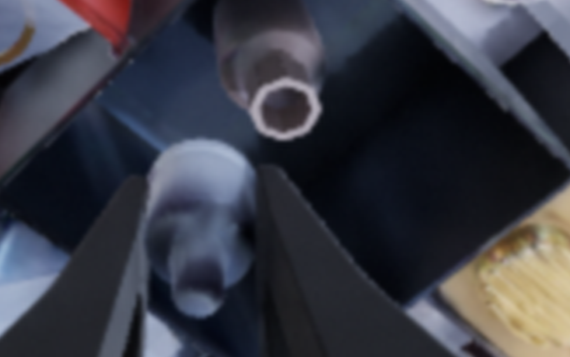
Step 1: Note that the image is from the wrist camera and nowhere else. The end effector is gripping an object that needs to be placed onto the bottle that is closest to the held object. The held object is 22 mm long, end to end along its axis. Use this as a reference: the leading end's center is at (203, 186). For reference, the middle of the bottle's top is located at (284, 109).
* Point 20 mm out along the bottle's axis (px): (303, 181)
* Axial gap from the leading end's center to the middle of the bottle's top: 22.0 mm
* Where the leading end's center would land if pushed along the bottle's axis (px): (198, 106)
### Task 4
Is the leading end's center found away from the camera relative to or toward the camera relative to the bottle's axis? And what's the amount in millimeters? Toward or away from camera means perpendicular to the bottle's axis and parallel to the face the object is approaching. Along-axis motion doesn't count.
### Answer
Toward, 3.2 mm
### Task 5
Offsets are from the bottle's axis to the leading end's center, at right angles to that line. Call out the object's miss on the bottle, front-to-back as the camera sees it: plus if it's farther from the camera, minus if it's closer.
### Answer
-3.2 mm
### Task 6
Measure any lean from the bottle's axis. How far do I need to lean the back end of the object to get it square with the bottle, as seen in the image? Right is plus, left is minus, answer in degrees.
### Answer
3.5°
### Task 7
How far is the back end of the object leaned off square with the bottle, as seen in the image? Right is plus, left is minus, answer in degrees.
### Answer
-3.5°
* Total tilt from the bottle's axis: 3.7 degrees
